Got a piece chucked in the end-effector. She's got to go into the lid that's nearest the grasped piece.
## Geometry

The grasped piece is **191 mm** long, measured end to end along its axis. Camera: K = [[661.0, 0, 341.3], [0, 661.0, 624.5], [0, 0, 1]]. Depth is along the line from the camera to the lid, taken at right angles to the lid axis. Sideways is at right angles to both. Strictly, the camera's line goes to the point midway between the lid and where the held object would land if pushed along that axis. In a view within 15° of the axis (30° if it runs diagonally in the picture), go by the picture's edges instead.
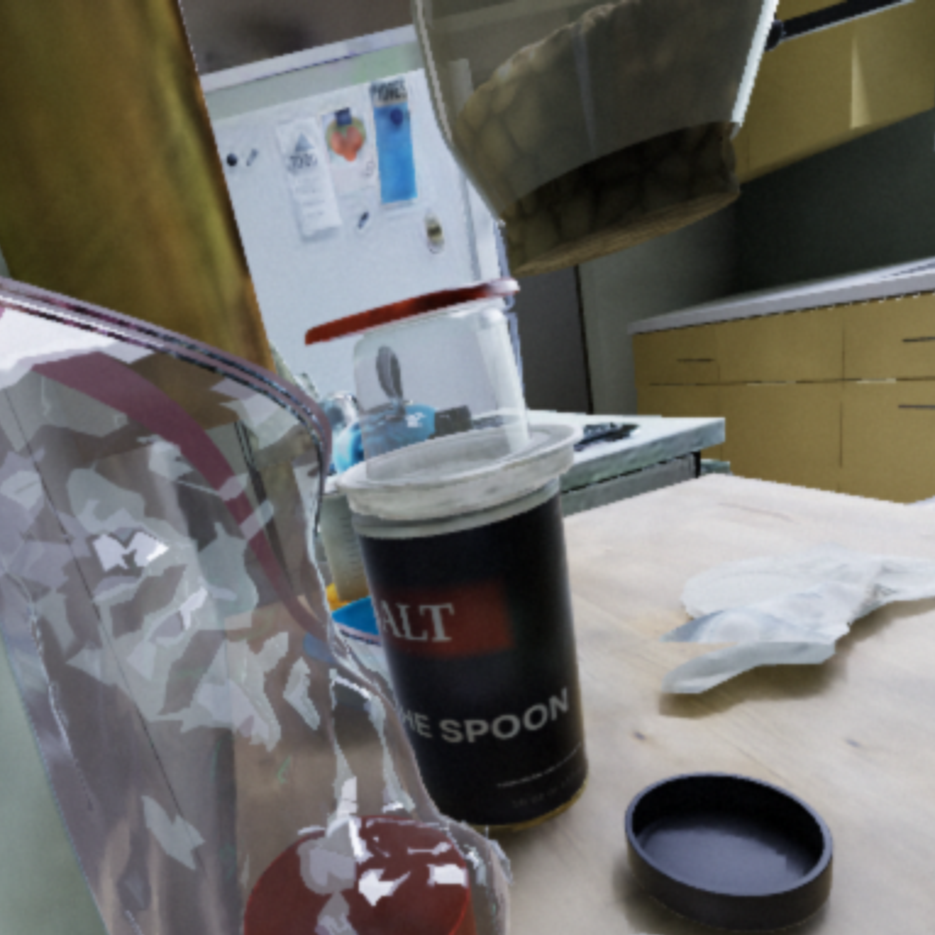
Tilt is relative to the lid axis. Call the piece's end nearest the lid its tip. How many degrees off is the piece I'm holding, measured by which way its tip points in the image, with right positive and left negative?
4°

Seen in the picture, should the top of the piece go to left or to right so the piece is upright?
right

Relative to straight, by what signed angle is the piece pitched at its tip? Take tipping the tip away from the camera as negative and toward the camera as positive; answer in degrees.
+4°

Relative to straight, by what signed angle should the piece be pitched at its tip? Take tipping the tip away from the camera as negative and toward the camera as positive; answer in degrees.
-4°

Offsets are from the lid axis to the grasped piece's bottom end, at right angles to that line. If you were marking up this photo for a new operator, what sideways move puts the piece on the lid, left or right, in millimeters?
Right, 18.1 mm

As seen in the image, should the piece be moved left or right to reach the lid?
Right

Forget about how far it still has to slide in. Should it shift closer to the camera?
Yes
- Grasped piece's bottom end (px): [617, 240]
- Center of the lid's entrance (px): [721, 826]
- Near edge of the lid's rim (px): [728, 890]
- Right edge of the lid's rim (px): [823, 834]
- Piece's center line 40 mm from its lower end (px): [593, 69]
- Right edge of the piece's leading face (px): [740, 195]
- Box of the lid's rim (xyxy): [631, 775, 824, 890]
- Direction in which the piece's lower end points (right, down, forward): [0.27, 0.92, 0.28]
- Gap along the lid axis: 194.8 mm
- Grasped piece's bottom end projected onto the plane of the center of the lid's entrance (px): [665, 814]
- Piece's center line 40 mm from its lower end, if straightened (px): [603, 61]
